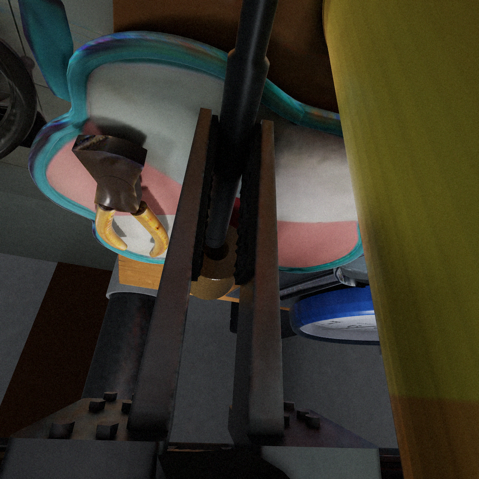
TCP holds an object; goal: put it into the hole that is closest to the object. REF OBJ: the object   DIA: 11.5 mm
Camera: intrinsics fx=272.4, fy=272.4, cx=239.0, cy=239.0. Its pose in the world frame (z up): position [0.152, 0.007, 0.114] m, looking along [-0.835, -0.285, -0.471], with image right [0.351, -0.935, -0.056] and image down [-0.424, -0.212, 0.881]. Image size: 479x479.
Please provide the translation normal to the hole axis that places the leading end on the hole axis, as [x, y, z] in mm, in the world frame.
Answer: [0.4, -2.2, 1.8]

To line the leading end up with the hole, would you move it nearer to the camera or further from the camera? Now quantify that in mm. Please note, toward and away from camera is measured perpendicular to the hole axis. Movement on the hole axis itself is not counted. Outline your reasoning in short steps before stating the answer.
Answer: Leading end at (214, 239), hole at (216, 248)
Gap along the axis ≈ 7.7 mm
Pushed straight in, it lands at (212, 245)
Its miss has a component of 2.2 px further from the camera
Scale that way ≈ 1.51 px/mm
Offset = 2.2 / 1.51 = 1.5 mm
So: nearer, 1.5 mm

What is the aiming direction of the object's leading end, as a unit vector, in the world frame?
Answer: [-0.98, -0.19, 0.04]

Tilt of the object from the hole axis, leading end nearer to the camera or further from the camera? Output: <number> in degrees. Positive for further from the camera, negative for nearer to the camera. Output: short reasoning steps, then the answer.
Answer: Leading end at (214, 239)
50 mm back along its center line: (225, 180)
If it were straight, that would be at (229, 184)
The difference has a component of 3.5 px further from the camera
At about 1.89 px/mm, that's 3.5 / 1.89 = 1.9 mm
Its tail end leans asin(1.9 / 50) = 2° that way, so its leading end points nearer to the camera
So: -2

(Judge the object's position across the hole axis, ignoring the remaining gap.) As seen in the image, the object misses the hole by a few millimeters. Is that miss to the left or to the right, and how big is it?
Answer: To the left, 2.5 mm

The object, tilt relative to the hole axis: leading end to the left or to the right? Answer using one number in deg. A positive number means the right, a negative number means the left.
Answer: 2

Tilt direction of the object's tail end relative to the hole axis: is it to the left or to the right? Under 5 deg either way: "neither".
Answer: neither

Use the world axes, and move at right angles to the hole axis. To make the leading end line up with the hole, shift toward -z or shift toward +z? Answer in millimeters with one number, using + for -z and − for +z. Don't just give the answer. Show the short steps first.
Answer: Move to the right ≈ 2.5 mm, along [0.15, -0.98, 0.15]
Move further from the camera ≈ -1.5 mm, along [0.02, -0.15, -0.99]
z: 2.5 × 0.15 + -1.5 × -0.99 = 1.9 mm
So: -1.9

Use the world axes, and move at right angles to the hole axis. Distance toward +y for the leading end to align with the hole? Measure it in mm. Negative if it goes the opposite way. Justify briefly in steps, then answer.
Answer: Move to the right ≈ 2.5 mm, along [0.15, -0.98, 0.15]
Move further from the camera ≈ -1.5 mm, along [0.02, -0.15, -0.99]
y: 2.5 × -0.98 + -1.5 × -0.15 = -2.2 mm
So: -2.2

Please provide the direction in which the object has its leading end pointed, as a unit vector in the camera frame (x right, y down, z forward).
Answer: [-0.17, 0.49, 0.85]

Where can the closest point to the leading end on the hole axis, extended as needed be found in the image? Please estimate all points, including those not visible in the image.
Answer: (218, 243)

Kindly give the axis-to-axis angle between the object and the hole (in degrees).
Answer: 3 deg
